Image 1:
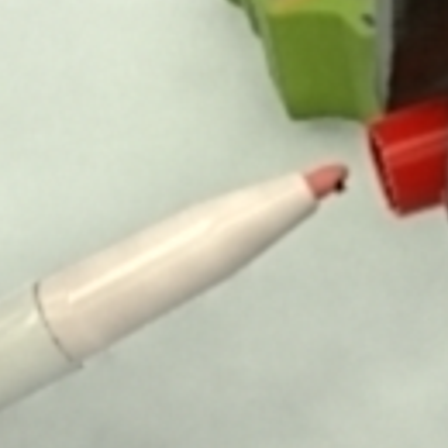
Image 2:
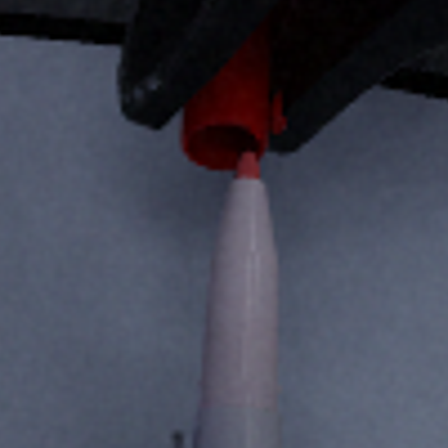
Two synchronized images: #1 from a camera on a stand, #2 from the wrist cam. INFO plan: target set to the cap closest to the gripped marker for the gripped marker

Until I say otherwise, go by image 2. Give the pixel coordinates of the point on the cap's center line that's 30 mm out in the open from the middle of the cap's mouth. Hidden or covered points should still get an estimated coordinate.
[214, 353]
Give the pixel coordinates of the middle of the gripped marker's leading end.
[248, 152]
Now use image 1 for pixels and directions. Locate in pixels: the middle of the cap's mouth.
[381, 171]
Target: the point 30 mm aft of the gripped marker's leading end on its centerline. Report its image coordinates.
[85, 311]
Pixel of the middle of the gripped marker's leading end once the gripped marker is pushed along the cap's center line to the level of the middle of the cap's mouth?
[384, 158]
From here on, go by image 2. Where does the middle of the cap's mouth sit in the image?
[223, 146]
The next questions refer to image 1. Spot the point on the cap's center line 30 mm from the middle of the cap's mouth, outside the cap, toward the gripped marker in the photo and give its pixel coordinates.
[99, 257]
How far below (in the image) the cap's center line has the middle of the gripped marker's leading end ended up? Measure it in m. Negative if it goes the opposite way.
-0.0011
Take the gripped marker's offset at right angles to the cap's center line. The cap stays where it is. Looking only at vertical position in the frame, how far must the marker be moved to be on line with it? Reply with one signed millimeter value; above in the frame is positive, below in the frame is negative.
-1.1 mm
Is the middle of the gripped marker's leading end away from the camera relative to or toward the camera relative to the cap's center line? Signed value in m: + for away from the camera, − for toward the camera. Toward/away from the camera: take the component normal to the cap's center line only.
-0.0047
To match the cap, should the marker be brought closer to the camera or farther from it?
Farther
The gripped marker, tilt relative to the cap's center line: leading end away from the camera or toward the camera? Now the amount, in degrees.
toward, 9 degrees
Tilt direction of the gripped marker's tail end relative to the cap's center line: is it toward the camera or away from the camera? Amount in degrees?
away, 9 degrees
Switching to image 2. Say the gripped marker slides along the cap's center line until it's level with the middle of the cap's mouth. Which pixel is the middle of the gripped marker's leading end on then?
[249, 128]
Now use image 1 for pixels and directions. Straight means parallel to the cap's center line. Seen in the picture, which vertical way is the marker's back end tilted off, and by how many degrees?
Down, 11°
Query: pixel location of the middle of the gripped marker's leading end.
[348, 169]
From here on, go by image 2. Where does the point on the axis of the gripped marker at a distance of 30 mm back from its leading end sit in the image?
[240, 392]
